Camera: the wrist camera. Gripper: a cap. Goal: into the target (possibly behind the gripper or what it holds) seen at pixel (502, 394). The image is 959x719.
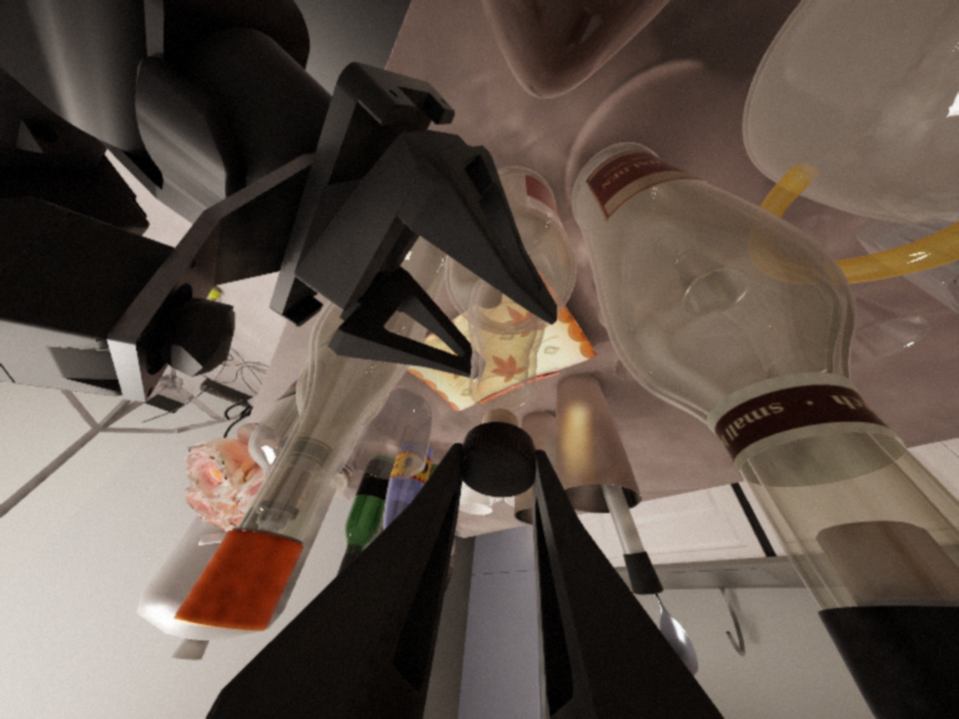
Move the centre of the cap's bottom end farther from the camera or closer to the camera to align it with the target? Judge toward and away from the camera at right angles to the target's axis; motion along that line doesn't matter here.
closer
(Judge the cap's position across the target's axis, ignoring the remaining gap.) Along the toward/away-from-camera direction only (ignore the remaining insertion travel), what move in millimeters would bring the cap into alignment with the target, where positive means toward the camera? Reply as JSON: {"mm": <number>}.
{"mm": 6.9}
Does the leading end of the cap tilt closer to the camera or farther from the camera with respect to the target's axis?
farther
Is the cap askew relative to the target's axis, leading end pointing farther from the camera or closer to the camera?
farther
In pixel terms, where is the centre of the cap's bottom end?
(500, 420)
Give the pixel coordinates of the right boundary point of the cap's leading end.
(518, 422)
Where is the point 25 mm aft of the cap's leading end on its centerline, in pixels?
(497, 469)
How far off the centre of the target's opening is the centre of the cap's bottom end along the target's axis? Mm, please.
9.2 mm
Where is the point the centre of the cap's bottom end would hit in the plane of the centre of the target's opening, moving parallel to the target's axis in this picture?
(501, 403)
